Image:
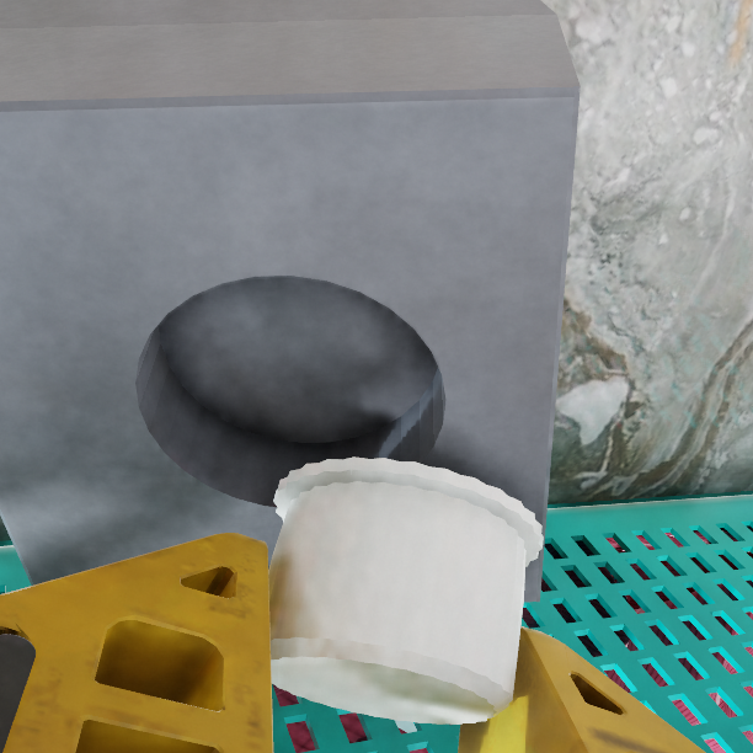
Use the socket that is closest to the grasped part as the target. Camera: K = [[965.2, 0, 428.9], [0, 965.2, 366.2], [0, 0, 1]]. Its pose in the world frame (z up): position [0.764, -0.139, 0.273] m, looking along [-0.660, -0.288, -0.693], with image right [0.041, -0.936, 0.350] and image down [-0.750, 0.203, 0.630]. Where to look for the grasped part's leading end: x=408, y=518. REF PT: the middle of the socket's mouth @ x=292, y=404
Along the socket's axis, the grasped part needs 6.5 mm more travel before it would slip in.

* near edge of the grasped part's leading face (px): x=413, y=461
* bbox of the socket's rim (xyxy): [136, 276, 446, 508]
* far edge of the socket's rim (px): x=290, y=509
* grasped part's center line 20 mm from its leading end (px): x=378, y=684
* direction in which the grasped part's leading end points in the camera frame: [0.16, -0.85, 0.51]
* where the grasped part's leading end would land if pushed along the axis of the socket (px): x=409, y=480
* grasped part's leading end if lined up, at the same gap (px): x=286, y=441
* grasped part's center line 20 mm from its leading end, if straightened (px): x=407, y=659
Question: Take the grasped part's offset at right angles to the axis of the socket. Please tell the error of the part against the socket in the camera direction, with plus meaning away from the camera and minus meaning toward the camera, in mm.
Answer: +12 mm
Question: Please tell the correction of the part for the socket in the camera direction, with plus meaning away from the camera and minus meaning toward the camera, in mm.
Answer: -12 mm
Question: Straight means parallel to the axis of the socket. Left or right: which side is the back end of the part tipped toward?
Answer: Left
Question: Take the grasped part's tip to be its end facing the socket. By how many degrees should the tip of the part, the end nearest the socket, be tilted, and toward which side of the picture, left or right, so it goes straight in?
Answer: 8° to the left
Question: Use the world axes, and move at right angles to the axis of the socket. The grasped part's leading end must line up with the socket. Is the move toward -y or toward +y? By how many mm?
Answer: +y, 13 mm
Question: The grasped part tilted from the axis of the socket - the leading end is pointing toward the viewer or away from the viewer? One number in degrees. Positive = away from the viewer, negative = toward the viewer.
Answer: -21
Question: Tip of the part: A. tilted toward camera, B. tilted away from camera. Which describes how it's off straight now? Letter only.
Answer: A
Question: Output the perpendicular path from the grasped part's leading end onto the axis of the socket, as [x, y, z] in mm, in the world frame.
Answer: [12.5, 13.2, -5.4]
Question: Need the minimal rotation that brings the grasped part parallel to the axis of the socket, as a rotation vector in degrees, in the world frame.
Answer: [9, 19, -7]
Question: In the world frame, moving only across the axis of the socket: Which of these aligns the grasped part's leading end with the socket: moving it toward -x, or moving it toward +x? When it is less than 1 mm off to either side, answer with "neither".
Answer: +x
